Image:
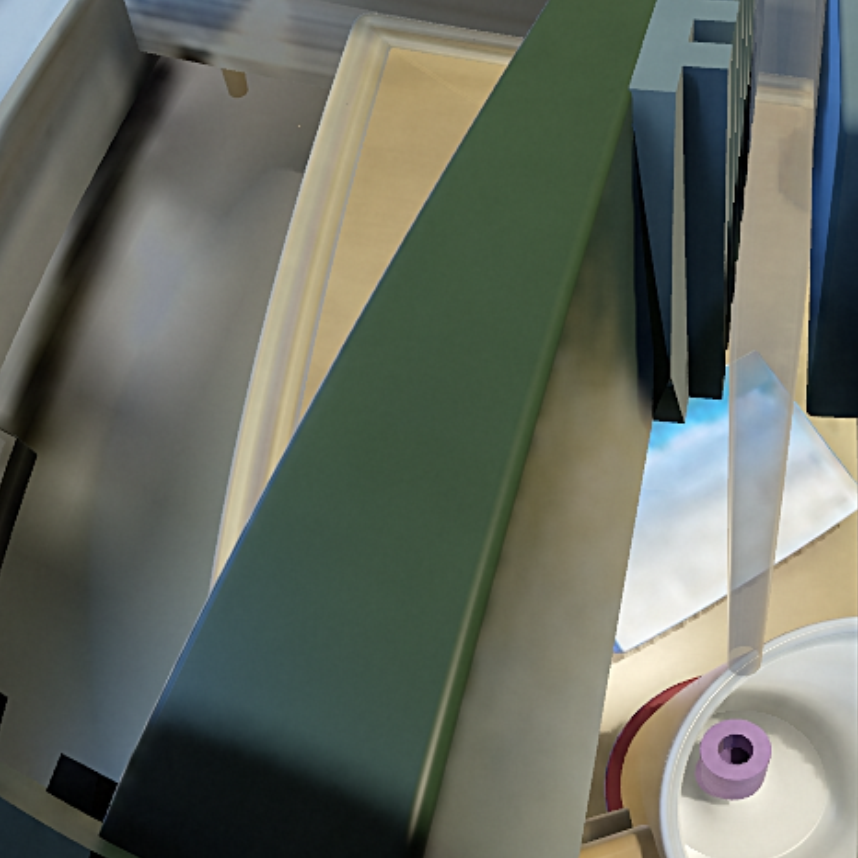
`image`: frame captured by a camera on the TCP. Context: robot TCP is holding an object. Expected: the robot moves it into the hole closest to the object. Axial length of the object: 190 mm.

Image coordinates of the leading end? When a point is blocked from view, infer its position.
(744, 661)

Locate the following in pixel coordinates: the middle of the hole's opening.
(735, 749)

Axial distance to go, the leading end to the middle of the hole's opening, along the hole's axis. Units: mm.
Hard to tell from nearly end-on: about 66 to 95 mm. A look from the side would help.

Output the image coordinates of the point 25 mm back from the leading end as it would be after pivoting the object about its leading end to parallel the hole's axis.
(747, 623)

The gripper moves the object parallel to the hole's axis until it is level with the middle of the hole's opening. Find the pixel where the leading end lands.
(736, 737)

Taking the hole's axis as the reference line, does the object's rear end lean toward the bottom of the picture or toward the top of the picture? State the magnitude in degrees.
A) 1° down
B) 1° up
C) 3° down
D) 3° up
C

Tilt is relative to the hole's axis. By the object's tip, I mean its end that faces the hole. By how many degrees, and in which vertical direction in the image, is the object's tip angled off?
3° up

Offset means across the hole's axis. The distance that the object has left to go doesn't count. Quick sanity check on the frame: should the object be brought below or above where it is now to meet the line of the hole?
Below

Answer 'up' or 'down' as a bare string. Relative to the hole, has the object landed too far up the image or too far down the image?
up
